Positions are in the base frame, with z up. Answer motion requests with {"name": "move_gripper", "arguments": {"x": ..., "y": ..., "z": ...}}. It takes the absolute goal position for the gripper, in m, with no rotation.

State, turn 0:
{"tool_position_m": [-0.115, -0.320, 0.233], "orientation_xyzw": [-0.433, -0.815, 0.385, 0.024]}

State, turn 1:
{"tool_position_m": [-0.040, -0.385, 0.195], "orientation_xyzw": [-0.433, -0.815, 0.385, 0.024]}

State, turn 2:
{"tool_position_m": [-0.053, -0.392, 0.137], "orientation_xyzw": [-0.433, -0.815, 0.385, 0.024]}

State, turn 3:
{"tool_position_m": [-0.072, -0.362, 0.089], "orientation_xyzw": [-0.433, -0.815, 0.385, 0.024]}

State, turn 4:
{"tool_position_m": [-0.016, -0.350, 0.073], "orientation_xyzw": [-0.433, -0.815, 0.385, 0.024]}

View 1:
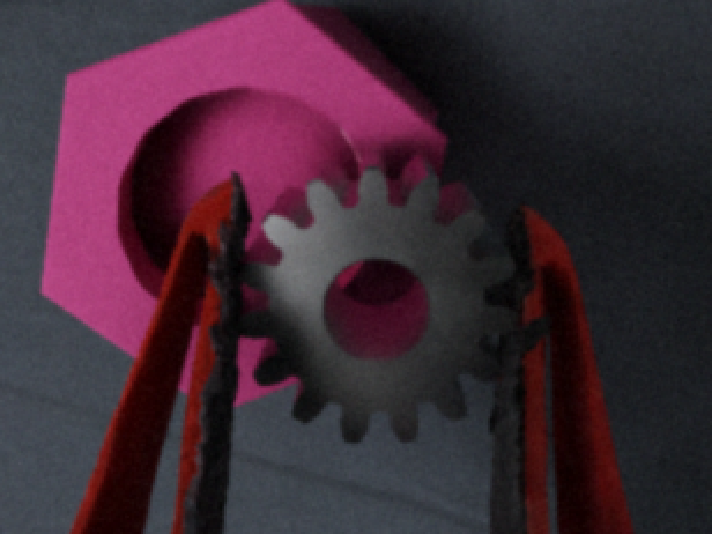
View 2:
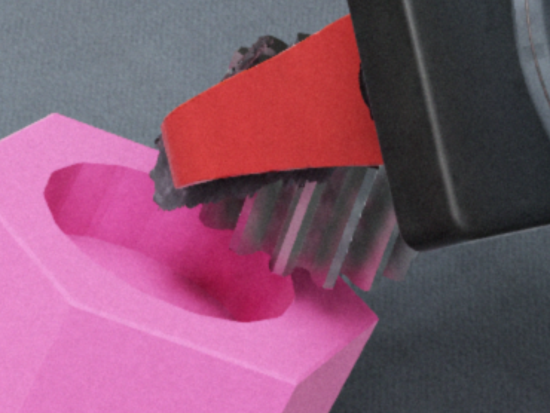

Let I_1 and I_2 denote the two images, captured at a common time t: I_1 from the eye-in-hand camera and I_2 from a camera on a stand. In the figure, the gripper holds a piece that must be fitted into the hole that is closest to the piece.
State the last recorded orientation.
[-0.433, -0.815, 0.385, 0.024]
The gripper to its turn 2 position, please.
{"name": "move_gripper", "arguments": {"x": -0.053, "y": -0.392, "z": 0.137}}
